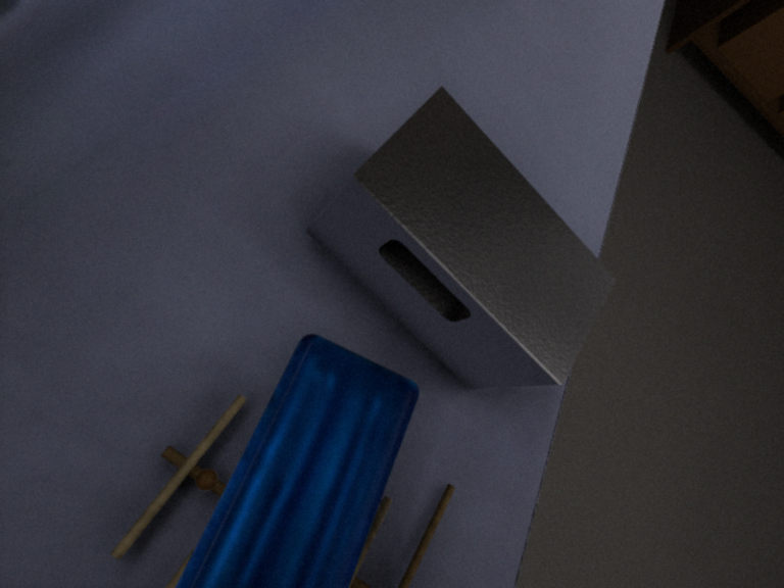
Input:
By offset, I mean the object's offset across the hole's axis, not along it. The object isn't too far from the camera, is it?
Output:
No, it isn't.
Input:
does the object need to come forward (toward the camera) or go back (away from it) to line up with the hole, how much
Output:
back, 9 mm
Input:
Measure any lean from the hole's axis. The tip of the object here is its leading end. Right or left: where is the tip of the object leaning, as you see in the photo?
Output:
left
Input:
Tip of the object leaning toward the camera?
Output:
Yes
